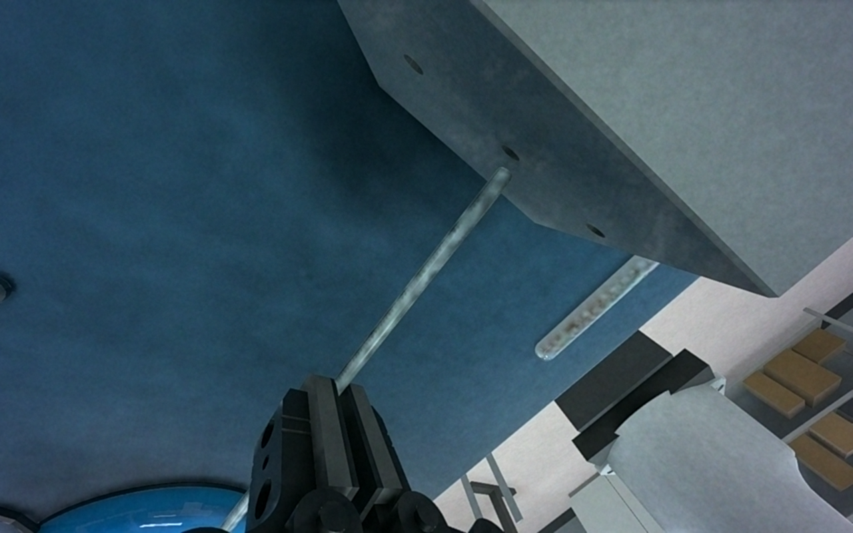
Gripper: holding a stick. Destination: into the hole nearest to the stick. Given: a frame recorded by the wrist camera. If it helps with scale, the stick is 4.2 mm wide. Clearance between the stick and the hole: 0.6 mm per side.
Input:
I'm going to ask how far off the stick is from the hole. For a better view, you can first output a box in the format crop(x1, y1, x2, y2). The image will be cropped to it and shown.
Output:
crop(420, 130, 570, 280)
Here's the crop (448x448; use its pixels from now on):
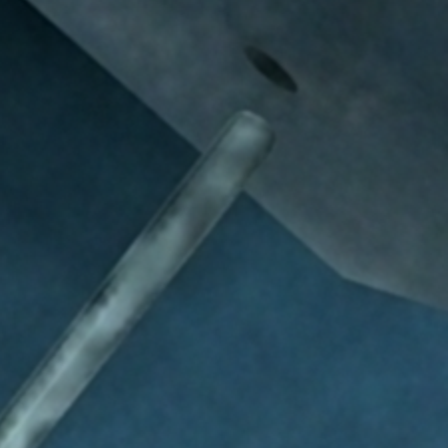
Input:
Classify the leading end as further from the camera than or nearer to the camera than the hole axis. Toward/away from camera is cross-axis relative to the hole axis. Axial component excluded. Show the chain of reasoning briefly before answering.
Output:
Leading end at (261, 121), hole at (270, 69)
Gap along the axis ≈ 2.8 mm
Pushed straight in, it lands at (285, 93)
Its miss has a component of 8.6 px further from the camera
Scale that way ≈ 3.28 px/mm
Offset = 8.6 / 3.28 = 2.6 mm
Final answer: further
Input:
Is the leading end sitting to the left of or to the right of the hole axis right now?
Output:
right
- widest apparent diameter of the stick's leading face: 53 px
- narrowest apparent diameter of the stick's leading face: 11 px
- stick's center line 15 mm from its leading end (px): (145, 269)
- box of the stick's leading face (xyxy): [241, 105, 282, 137]
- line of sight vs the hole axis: 76°
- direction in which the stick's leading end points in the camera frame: [0.60, -0.77, -0.21]
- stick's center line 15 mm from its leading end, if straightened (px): (140, 265)
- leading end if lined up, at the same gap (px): (245, 98)
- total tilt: 2°
